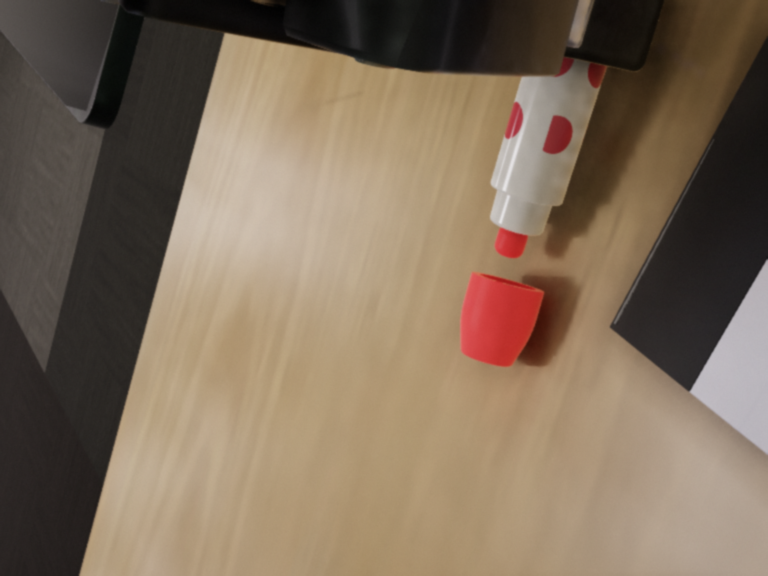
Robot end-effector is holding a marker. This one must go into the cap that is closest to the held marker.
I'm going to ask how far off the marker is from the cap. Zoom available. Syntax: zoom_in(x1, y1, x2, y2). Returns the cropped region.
zoom_in(390, 30, 660, 300)
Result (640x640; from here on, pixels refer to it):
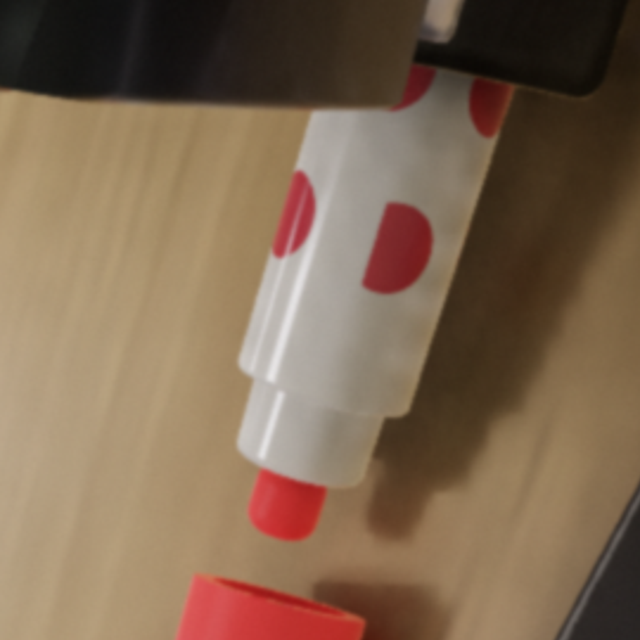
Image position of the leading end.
[277, 533]
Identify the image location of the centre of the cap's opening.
[279, 597]
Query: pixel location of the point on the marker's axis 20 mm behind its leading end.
[337, 339]
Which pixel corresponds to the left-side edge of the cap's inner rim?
[212, 578]
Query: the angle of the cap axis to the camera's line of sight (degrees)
86
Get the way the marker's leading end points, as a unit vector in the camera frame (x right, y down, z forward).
[-0.24, 0.92, 0.32]
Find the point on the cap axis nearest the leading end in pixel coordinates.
[295, 539]
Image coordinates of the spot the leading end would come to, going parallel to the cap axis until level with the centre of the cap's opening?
[260, 591]
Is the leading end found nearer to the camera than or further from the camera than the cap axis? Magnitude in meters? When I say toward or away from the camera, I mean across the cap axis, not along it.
Unclear from this view: probably between 0.0010 m nearer and 0.0140 m further. I'd look again from closer, or from another side.
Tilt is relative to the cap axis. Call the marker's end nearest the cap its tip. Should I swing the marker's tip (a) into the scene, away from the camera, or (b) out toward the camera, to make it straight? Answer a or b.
b
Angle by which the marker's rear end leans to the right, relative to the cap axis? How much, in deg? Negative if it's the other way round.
1
